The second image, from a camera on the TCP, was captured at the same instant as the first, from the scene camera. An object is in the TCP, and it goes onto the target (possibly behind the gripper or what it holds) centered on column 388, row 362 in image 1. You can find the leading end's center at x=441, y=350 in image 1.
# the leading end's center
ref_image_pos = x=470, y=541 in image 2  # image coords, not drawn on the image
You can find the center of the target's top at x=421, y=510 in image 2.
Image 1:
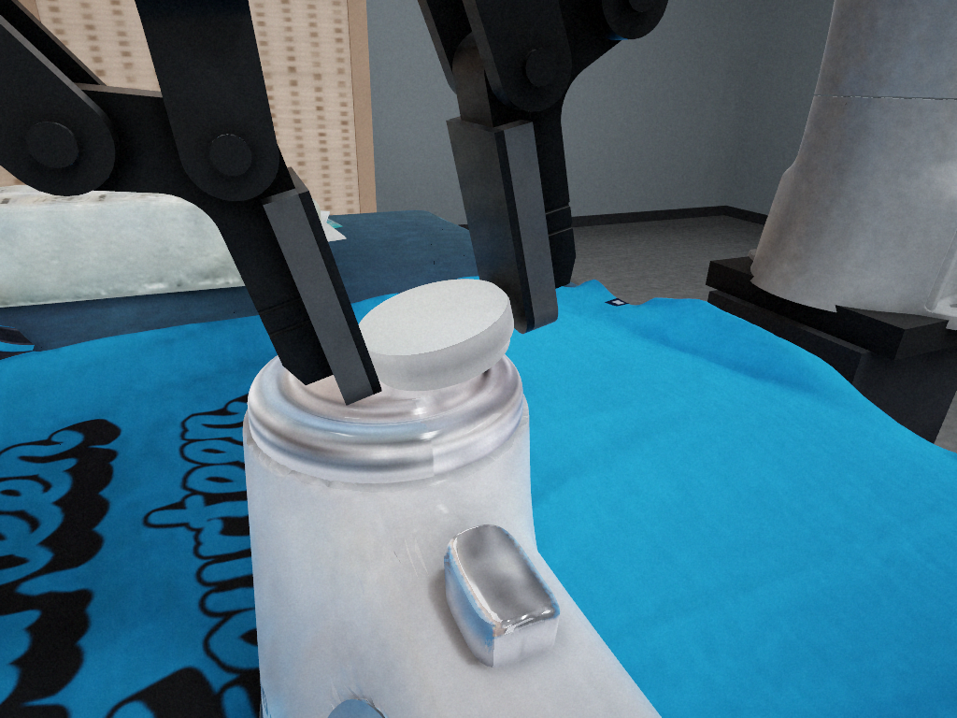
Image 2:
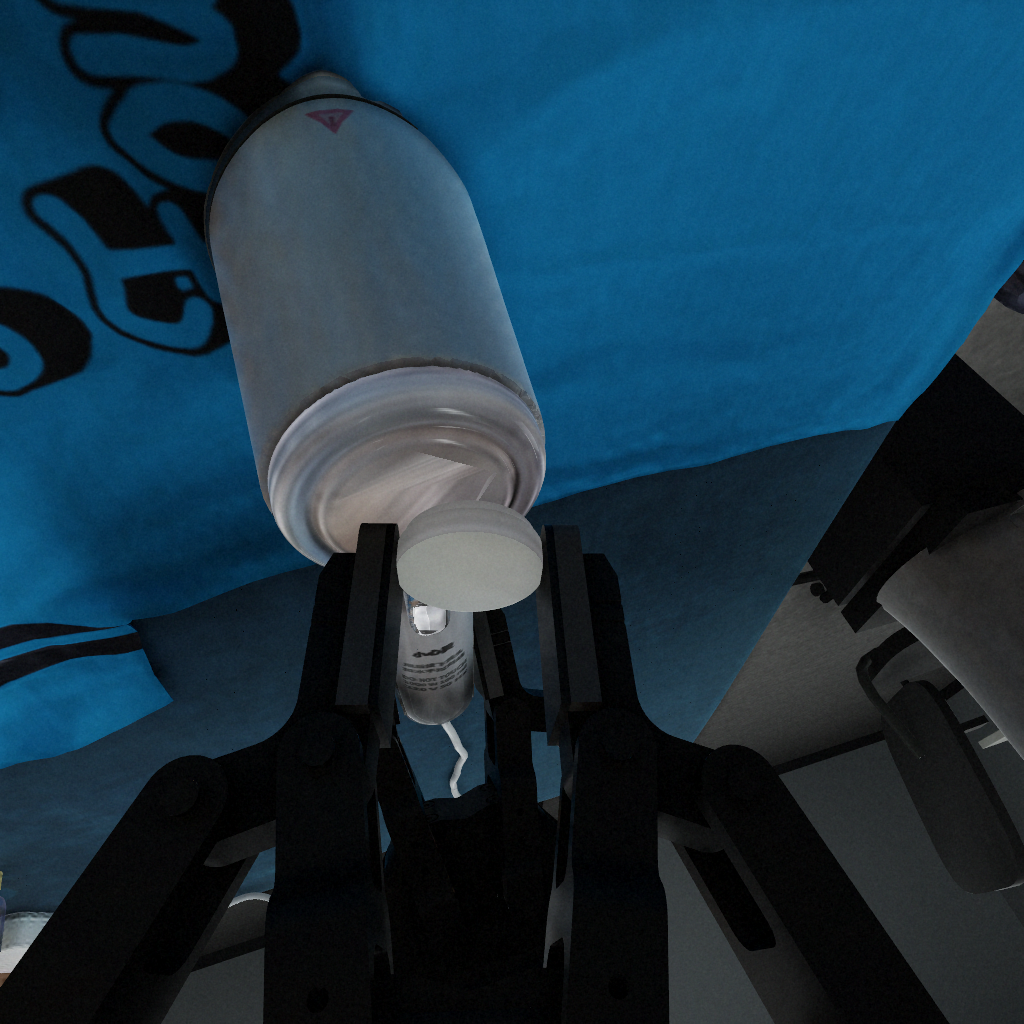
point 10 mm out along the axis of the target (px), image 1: x=386, y=316
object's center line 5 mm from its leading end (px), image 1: x=435, y=328
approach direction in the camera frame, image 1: [-0.02, 0.90, 0.42]
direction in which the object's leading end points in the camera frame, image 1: [0.21, 0.84, 0.50]
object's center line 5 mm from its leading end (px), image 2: x=470, y=561
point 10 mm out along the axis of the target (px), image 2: x=432, y=549
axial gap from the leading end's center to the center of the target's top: 4.6 mm
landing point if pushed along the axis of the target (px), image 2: x=464, y=524
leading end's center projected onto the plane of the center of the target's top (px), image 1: x=441, y=371

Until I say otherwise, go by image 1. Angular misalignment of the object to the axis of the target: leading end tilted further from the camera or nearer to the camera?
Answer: further

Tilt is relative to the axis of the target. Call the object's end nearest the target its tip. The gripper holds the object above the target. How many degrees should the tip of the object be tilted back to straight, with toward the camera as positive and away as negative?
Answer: +4°

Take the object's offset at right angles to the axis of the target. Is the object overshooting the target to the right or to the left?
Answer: right

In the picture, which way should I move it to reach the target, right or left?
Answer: left

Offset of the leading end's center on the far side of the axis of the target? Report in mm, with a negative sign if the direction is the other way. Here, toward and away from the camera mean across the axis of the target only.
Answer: -4.9

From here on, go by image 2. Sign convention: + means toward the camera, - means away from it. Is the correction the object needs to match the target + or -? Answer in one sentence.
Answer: The correction is +.

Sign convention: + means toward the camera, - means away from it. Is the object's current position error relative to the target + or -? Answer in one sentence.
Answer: The error is -.

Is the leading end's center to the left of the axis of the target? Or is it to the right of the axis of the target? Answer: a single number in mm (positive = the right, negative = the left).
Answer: 7.7

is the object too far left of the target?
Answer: no
